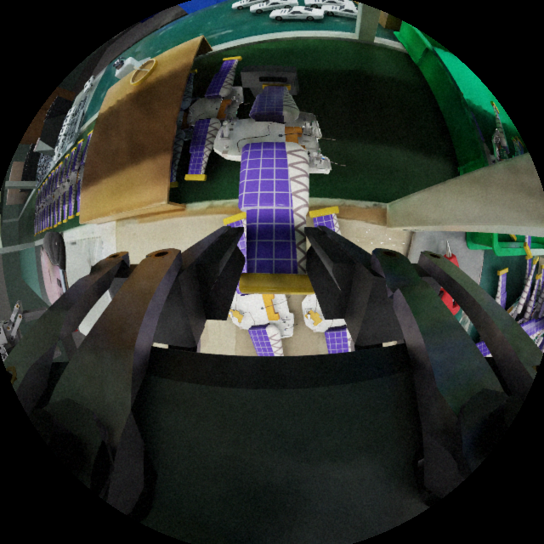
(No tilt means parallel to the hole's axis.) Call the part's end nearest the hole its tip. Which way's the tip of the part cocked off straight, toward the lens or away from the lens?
Away

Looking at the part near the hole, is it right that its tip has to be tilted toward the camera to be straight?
Yes

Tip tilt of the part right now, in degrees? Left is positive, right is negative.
+2.7°

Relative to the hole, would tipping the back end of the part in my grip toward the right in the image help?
No

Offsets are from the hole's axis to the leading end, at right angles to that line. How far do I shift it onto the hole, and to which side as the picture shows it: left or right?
6.7 mm to the left

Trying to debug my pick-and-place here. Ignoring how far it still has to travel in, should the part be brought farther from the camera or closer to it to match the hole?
Closer

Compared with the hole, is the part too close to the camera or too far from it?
Too far

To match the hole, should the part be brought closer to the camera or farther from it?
Closer
